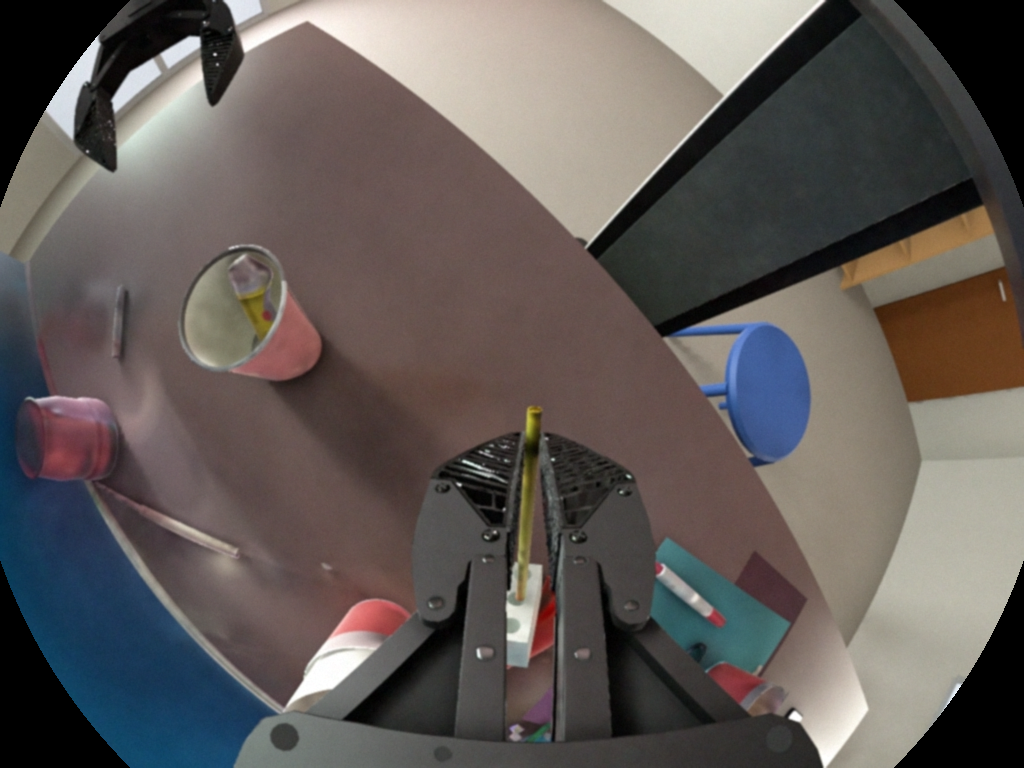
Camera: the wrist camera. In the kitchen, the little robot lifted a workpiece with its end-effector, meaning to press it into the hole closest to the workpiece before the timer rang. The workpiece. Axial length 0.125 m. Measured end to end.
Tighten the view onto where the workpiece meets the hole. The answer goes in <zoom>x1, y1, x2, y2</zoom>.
<zoom>480, 540, 580, 640</zoom>
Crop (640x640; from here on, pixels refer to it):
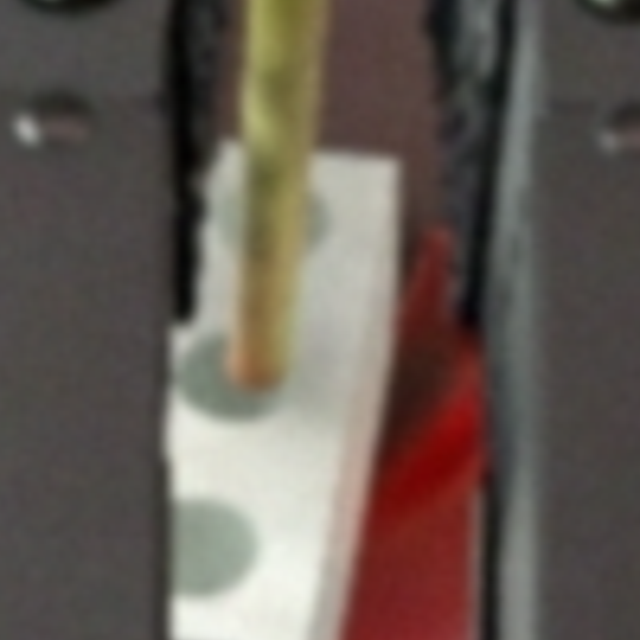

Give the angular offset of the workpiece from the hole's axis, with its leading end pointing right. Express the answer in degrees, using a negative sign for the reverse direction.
-3

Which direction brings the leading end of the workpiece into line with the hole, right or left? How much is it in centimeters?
0.2 cm left

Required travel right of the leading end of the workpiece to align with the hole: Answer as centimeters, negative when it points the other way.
-0.2

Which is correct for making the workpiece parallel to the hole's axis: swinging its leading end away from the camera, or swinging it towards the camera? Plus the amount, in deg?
2 degrees towards

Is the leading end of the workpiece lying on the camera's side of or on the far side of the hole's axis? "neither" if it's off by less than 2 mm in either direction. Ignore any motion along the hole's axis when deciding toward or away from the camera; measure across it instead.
neither

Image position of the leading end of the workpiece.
(261, 367)

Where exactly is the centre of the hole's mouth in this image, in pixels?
(236, 375)

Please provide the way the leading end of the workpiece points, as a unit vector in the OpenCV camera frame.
[-0.03, 0.93, 0.37]

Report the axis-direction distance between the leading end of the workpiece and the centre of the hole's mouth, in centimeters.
0.2

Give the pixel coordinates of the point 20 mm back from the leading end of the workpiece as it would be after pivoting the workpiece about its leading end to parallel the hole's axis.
(259, 234)

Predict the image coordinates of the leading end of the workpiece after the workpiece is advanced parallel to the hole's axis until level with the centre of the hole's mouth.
(261, 378)

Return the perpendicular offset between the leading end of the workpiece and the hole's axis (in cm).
0.2
